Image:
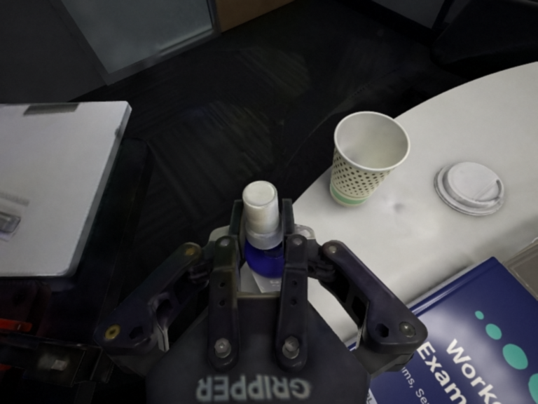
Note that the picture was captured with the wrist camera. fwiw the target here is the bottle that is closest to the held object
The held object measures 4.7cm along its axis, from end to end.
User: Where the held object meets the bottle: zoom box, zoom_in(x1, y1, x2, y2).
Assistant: zoom_in(220, 160, 320, 260)
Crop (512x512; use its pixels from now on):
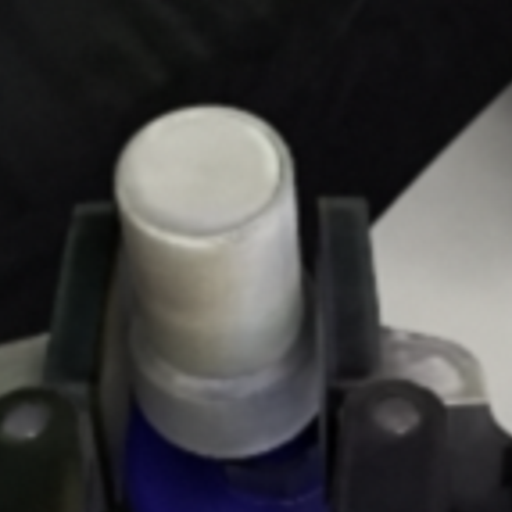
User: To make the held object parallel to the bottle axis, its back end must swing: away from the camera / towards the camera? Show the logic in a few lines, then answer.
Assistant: If it were straight, the held object would be seen about 23° from end-on
It's seen about 31° from end-on
Its back end leans 31 - 23 = 8° away from the camera, so its lower end points towards the camera
Answer: towards
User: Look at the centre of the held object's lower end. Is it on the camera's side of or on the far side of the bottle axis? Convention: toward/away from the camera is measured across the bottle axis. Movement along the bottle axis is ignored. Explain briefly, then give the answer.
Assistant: Lower end at (231, 370), bottle at (269, 402)
Gap along the axis ≈ 8.8 mm
Pushed straight on, it lands at (234, 392)
Its miss has a component of 15.0 px away from the camera
Scale that way ≈ 6.16 px/mm
Offset = 15.0 / 6.16 = 2.4 mm
Answer: far side
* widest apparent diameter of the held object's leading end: 196 px
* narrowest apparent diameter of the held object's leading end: 168 px
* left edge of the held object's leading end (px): (133, 383)
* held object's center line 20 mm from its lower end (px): (221, 295)
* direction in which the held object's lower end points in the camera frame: [0.06, 0.60, 0.80]
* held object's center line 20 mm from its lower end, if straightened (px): (221, 313)
